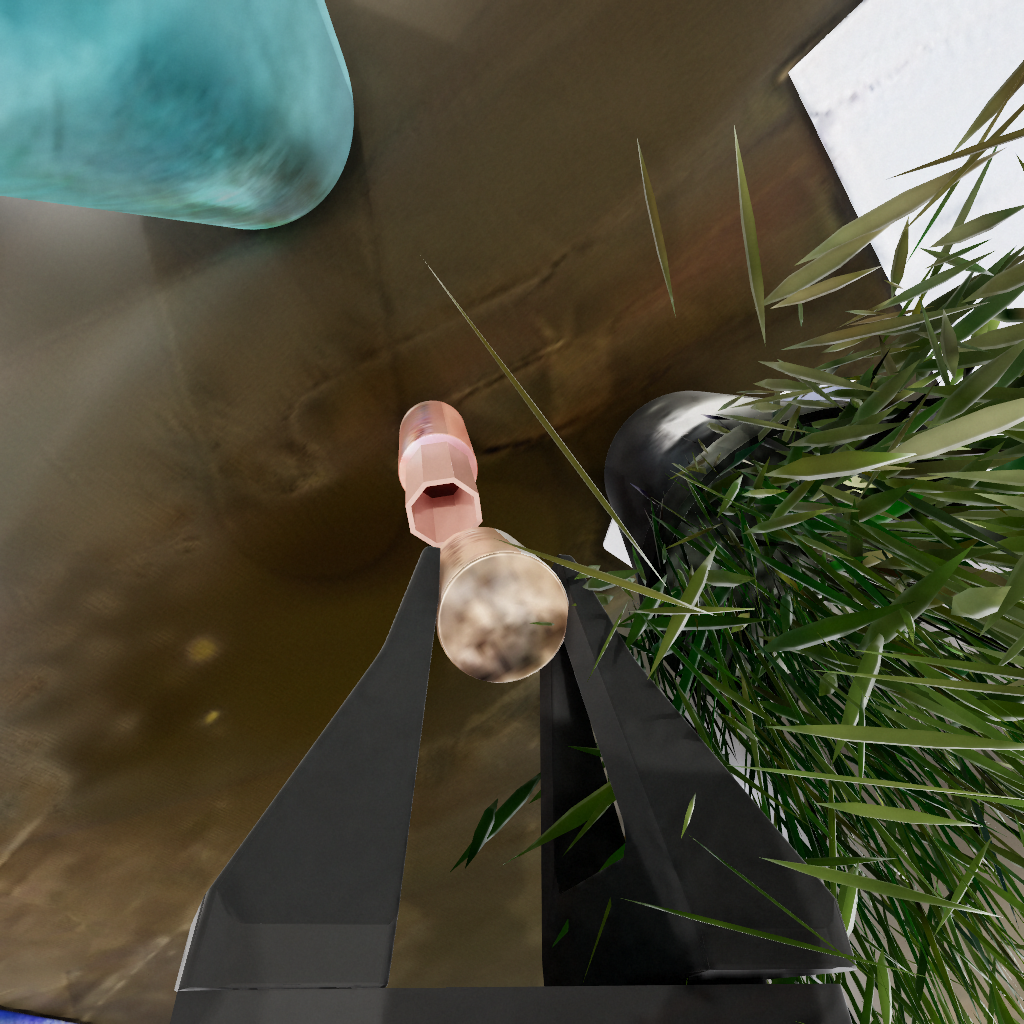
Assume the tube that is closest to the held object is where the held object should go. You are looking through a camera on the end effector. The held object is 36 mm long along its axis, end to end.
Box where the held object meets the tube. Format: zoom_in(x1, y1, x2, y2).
zoom_in(280, 380, 660, 760)
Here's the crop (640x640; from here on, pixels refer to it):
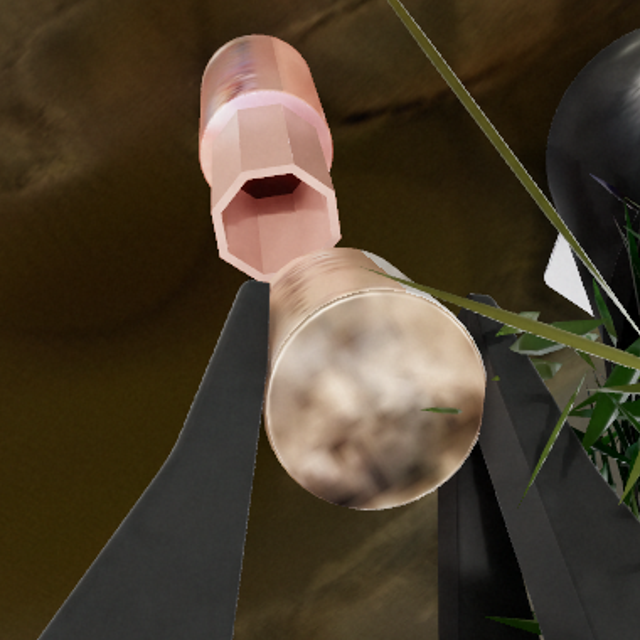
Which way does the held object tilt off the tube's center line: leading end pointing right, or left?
Left
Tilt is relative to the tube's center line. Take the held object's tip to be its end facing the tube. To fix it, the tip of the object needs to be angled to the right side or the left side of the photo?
It needs to be angled to the right side.
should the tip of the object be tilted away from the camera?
no
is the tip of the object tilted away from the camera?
yes
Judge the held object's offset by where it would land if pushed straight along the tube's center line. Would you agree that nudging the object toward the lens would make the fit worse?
No
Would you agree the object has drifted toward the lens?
No
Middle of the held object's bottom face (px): (336, 333)
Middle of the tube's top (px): (277, 224)
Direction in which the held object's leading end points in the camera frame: [-0.19, -0.11, 0.98]
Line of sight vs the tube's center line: 24 degrees
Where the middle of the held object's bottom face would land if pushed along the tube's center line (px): (325, 283)
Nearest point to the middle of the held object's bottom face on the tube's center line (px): (283, 270)
